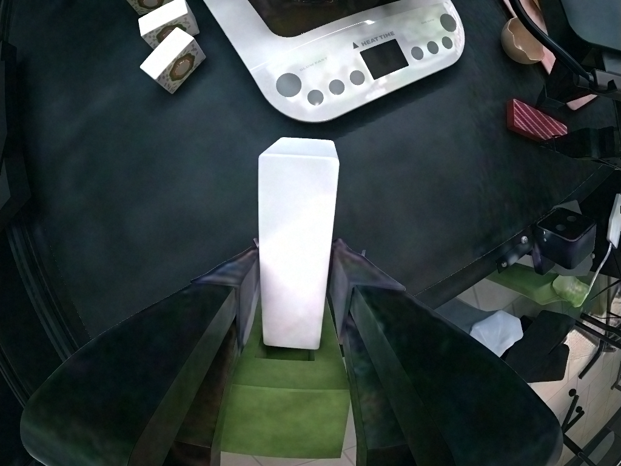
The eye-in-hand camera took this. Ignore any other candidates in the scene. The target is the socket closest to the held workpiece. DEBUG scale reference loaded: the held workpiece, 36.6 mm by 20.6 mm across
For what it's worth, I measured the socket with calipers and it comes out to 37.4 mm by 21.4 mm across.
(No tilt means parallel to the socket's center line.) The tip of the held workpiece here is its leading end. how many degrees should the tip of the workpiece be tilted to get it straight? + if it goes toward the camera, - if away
+20°
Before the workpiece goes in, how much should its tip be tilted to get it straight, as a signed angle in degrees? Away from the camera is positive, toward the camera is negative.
-20°
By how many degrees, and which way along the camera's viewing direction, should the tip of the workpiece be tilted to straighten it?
20° toward the camera
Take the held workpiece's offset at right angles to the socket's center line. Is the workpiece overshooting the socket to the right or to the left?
right
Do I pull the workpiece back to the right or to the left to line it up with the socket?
left
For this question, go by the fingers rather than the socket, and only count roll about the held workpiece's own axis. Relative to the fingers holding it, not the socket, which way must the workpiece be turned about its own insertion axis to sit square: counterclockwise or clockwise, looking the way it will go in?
Counterclockwise
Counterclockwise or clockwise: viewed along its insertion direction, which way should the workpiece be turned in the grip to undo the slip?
It should be turned counterclockwise in the grip.
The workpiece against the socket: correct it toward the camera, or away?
toward the camera
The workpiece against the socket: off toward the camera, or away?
away
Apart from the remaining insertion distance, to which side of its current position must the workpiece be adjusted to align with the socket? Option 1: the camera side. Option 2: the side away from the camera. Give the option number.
1
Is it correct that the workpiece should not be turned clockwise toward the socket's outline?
Yes
